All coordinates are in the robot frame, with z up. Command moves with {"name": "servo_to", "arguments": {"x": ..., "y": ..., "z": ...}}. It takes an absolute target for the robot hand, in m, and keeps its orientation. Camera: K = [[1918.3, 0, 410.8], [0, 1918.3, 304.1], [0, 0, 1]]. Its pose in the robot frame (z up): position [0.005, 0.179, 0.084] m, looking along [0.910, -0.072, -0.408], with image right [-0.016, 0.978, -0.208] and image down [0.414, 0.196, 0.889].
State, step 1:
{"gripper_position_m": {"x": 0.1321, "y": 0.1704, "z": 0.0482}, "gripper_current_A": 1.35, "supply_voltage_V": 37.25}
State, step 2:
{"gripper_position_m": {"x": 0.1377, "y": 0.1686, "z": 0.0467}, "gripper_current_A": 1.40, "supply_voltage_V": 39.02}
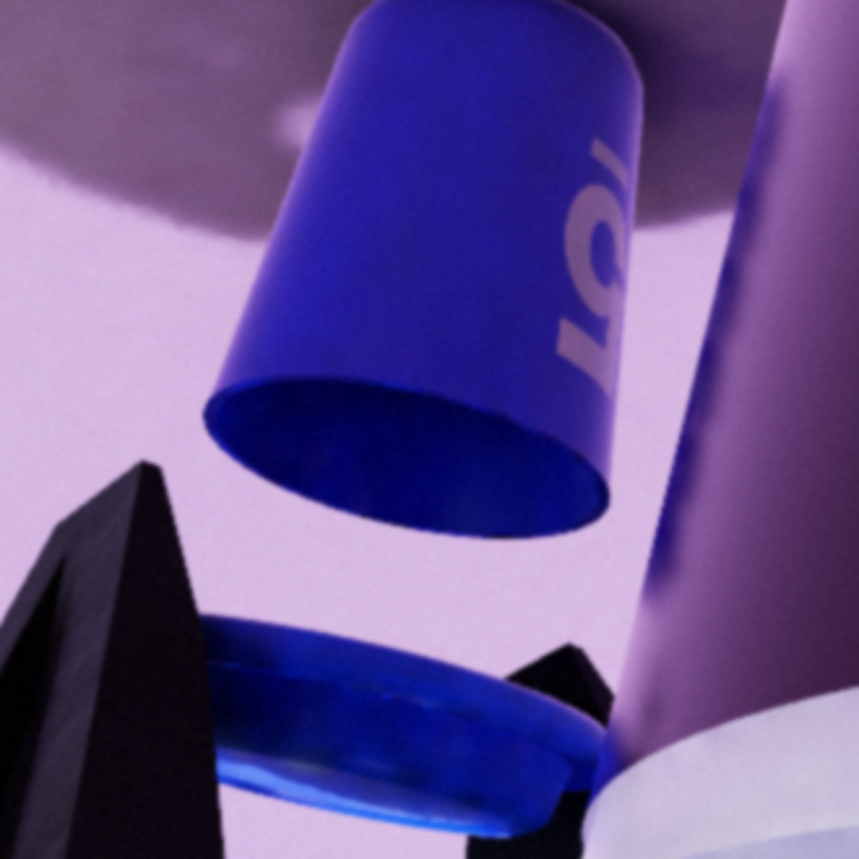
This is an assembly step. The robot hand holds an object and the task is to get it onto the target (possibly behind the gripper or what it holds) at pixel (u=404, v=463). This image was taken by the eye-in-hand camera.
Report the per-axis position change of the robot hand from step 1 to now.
{"x": 0.0056, "y": -0.0018, "z": -0.0015}
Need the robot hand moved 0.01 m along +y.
{"name": "servo_to", "arguments": {"x": 0.1377, "y": 0.1786, "z": 0.0467}}
